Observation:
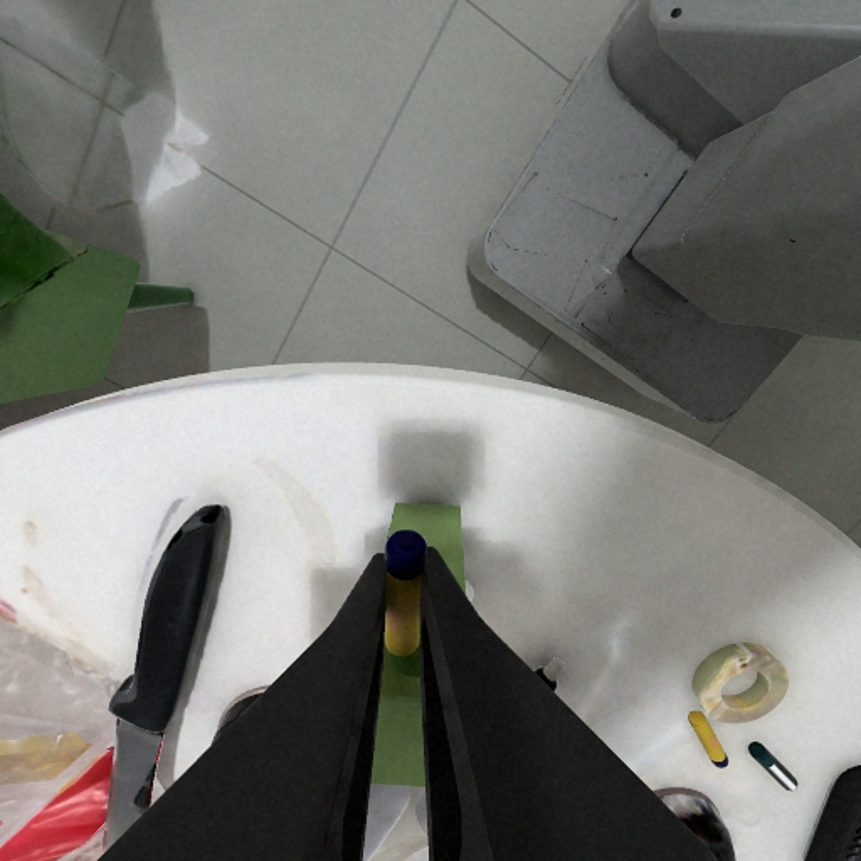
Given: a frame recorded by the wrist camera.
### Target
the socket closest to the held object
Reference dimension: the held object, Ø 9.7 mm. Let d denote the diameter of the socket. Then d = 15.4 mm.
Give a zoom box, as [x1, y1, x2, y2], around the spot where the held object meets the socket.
[250, 460, 500, 710]
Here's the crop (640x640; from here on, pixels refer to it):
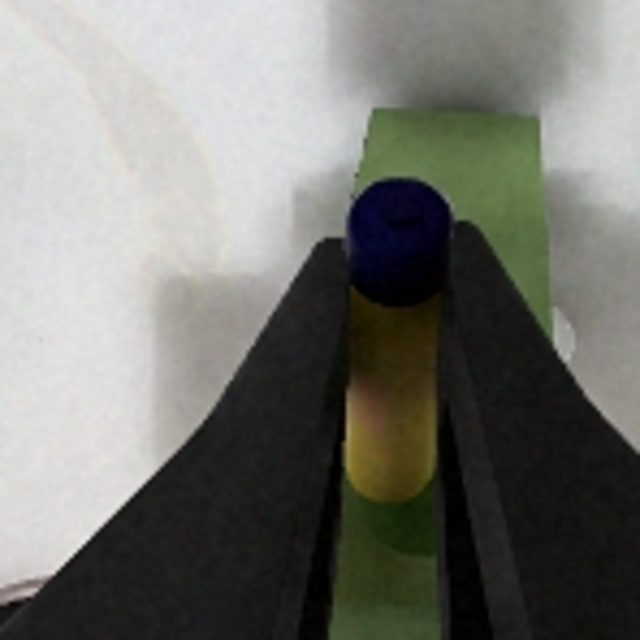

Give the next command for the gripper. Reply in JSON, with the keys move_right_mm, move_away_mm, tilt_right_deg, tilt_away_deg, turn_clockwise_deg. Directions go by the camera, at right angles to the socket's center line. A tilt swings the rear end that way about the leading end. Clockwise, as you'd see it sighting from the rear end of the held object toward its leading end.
{"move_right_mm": 4.1, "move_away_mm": -0.8, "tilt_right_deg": -1, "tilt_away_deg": 18, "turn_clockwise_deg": 0}

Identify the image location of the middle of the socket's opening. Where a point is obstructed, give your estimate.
[426, 498]

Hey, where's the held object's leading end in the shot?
[389, 462]

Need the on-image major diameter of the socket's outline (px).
141

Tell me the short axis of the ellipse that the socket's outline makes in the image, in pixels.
110

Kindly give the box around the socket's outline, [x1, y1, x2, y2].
[355, 445, 497, 556]

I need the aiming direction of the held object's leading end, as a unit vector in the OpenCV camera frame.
[-0.06, 0.81, 0.58]

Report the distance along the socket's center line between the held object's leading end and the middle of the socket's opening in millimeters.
4.1 mm

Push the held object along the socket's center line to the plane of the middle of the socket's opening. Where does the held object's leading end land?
[389, 492]

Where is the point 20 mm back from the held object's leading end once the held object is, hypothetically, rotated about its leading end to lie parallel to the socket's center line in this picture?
[392, 306]

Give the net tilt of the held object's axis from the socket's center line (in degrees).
18
